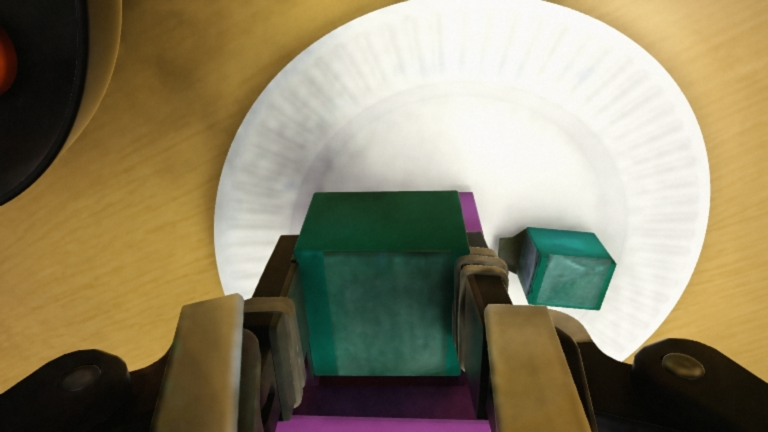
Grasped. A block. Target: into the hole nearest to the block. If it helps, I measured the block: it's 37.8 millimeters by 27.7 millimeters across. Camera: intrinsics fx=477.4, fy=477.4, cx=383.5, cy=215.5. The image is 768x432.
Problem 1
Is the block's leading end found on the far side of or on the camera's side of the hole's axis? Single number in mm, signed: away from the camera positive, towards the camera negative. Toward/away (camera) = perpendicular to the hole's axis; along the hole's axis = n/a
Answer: -2.3
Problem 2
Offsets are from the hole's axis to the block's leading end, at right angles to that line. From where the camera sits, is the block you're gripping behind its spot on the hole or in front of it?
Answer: In front
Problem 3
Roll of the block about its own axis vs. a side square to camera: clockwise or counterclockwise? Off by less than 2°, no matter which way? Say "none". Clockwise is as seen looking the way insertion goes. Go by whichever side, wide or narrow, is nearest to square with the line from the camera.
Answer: Clockwise
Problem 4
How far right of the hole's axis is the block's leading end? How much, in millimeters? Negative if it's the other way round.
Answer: 0.2
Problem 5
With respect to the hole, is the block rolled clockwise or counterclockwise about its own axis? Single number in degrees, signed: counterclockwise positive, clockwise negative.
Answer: 1
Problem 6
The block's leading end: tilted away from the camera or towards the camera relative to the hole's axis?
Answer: Away
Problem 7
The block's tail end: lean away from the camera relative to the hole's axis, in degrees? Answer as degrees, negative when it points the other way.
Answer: -4
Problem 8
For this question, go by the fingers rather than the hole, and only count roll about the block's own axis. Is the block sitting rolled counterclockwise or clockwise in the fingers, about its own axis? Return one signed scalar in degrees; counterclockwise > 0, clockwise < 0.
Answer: -2
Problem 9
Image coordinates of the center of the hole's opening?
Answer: [386, 343]
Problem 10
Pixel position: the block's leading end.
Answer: [387, 339]
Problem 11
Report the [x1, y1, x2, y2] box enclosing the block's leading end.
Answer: [310, 304, 462, 380]
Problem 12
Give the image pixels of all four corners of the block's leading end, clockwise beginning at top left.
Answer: [325, 304], [452, 304], [462, 380], [310, 379]
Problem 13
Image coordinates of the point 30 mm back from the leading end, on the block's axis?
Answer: [383, 249]
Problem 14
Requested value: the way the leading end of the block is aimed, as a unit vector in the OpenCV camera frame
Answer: [0.03, 0.85, 0.52]
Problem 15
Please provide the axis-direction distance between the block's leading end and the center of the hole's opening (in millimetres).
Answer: 3.6 mm
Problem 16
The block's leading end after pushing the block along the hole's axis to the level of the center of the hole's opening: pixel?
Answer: [387, 349]
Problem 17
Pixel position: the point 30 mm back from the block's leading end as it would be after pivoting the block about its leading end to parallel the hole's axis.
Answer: [383, 245]
